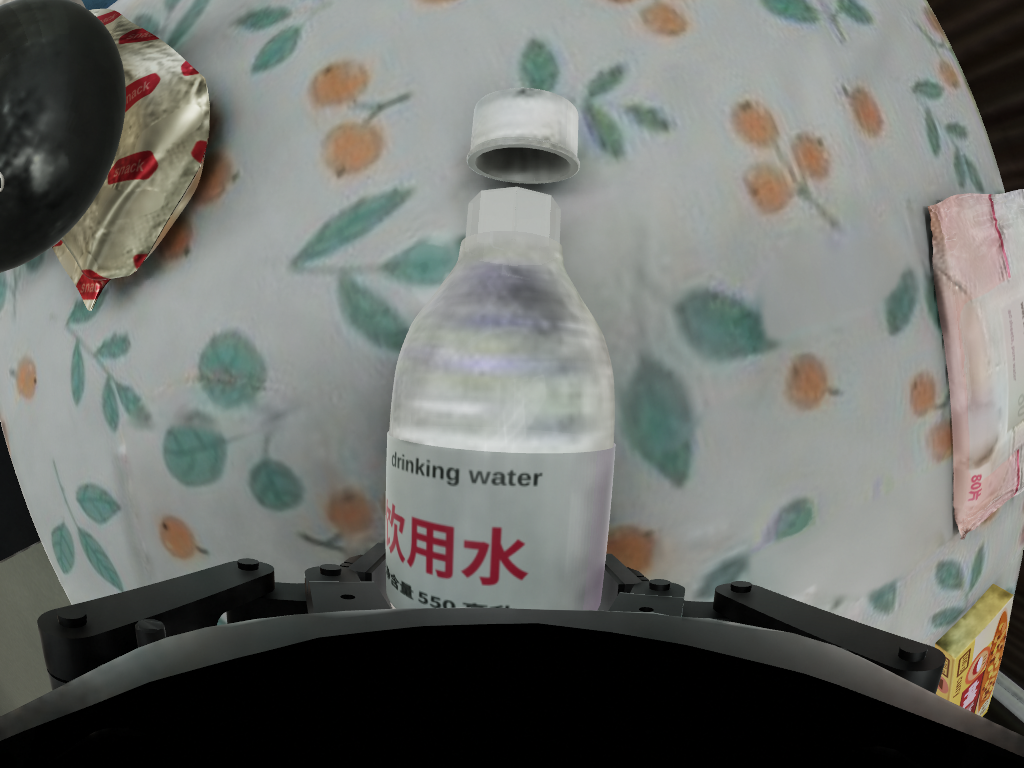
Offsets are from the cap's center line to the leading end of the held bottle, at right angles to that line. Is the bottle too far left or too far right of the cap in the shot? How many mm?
Left, 2 mm
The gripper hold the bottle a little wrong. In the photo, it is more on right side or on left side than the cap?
Left side
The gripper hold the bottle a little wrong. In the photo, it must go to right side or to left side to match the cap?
Right side
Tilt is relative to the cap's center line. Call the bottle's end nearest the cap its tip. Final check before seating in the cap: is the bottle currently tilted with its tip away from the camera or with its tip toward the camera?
It is tilted with its tip 6° away from the camera.
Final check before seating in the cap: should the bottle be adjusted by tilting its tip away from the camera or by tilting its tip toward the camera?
It should be adjusted by tilting its tip 6° toward the camera.
